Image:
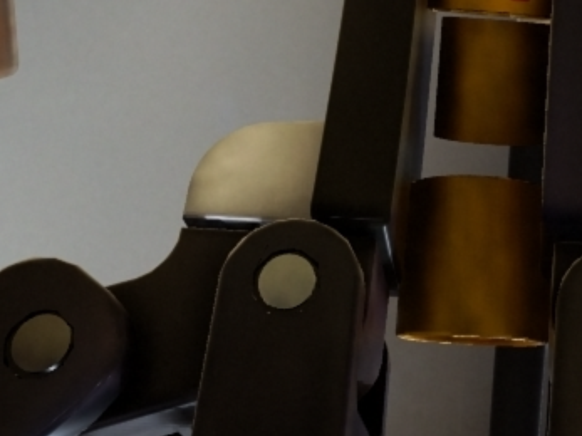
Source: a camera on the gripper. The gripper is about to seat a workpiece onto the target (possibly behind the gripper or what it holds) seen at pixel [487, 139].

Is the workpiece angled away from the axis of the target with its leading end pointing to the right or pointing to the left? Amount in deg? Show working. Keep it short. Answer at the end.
Leading end at (480, 189)
10 mm back along its center line: (475, 287)
If it were straight, that would be at (473, 284)
The difference has a component of 1.9 px to the right
At about 9.79 px/mm, that's 1.9 / 9.79 = 0.2 mm
Its back end leans asin(0.2 / 10) = 1° that way, so its leading end points to the left
Final answer: 1 deg left
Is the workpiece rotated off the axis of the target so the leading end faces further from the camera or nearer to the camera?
further
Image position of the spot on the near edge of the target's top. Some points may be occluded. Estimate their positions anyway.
(487, 144)
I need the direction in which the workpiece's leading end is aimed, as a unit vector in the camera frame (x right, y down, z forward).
[0.04, -0.96, 0.29]
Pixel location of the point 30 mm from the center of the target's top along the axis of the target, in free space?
(467, 417)
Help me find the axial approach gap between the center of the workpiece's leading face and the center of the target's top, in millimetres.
4.9
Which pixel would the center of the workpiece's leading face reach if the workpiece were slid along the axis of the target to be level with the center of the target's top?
(484, 142)
